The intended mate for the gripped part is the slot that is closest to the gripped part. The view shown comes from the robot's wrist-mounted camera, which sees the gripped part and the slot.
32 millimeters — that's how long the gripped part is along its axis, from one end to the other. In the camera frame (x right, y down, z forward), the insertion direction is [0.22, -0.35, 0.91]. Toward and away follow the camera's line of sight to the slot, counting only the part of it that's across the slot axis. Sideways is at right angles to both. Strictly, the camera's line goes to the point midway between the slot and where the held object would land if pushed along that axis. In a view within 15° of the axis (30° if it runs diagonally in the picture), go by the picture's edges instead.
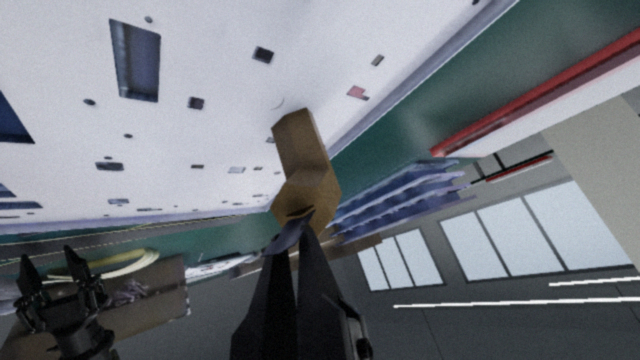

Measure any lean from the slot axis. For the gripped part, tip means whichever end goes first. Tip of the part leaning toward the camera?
No
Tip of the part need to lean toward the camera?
Yes
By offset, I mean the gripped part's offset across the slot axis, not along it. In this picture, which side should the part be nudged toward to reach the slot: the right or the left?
It should be nudged toward the left.
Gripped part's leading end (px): (302,216)
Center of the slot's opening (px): (300,212)
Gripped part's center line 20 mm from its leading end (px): (288,236)
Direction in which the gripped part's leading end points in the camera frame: [0.20, -0.26, 0.95]
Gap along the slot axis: 2 mm
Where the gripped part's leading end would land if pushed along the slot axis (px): (303,213)
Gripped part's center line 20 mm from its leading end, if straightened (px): (287,240)
